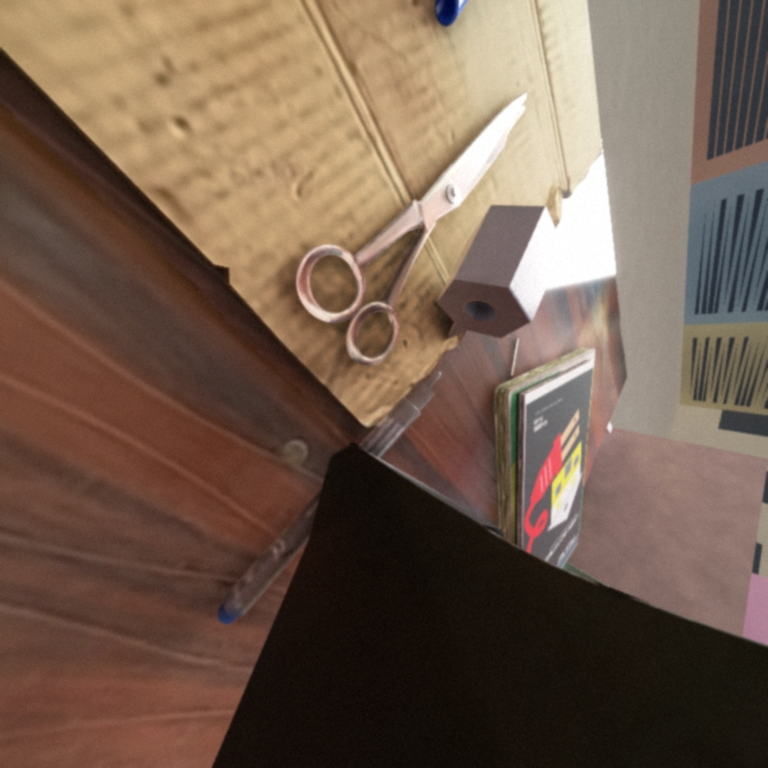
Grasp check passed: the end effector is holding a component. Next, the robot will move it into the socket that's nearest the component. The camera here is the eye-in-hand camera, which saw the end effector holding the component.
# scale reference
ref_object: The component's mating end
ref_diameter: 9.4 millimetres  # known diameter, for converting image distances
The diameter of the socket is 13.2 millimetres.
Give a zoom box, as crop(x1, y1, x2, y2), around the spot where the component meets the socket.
crop(330, 210, 580, 460)
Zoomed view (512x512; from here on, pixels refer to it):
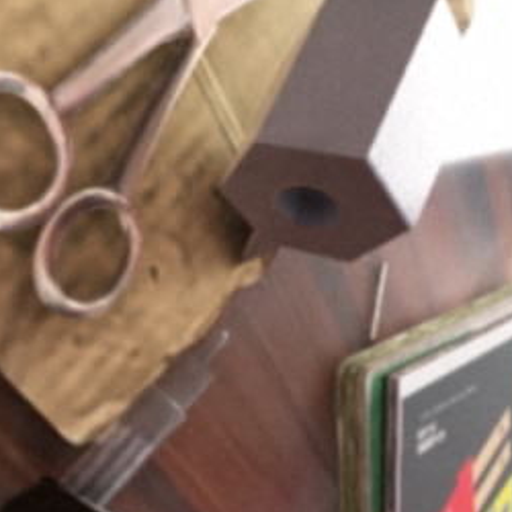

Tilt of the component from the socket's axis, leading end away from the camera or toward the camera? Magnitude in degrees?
4 degrees toward

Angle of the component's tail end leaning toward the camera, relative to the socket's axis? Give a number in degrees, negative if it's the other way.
-4

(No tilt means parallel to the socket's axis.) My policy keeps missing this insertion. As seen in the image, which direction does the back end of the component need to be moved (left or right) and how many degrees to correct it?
Right, 16 degrees

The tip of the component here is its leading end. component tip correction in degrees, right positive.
-16
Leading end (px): (225, 332)
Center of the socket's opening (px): (307, 208)
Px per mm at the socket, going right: 5.2
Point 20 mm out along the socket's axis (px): (267, 294)
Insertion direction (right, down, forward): [0.45, -0.87, 0.19]
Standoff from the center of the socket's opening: 30.4 mm
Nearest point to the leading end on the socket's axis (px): (245, 341)
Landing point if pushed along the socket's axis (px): (288, 200)
